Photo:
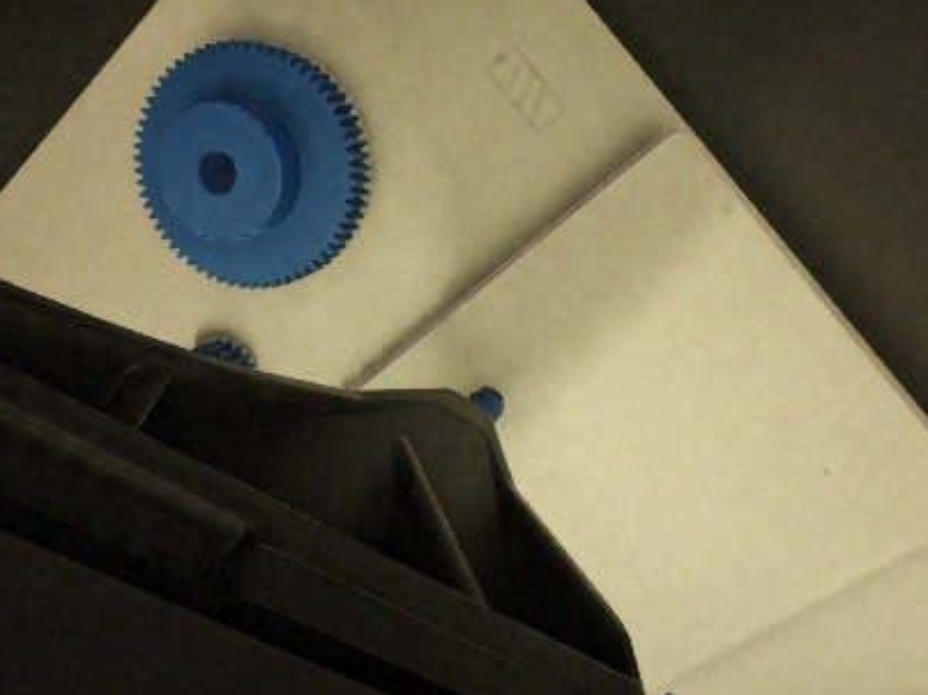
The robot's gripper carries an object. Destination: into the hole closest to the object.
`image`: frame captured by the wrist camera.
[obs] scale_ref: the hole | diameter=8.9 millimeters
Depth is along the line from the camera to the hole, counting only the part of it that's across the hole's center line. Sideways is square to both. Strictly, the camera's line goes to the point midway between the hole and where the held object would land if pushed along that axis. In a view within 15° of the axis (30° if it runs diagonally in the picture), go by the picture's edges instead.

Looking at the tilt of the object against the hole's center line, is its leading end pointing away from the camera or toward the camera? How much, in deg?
Unclear from this view: probably between 35.0° toward and 1.0° away. A closer look or another angle would help.

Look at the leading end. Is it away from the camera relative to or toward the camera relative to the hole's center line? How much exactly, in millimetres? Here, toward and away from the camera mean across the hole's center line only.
0 mm

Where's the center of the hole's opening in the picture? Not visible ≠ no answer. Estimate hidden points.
[485, 404]

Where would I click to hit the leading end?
[484, 405]

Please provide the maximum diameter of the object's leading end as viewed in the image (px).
35 px

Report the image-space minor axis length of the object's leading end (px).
30 px

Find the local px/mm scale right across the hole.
4.1

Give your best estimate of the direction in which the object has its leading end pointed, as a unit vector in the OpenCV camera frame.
[0.25, -0.26, 0.93]

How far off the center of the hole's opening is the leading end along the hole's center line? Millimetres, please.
2 mm

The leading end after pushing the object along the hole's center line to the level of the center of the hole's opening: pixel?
[486, 403]
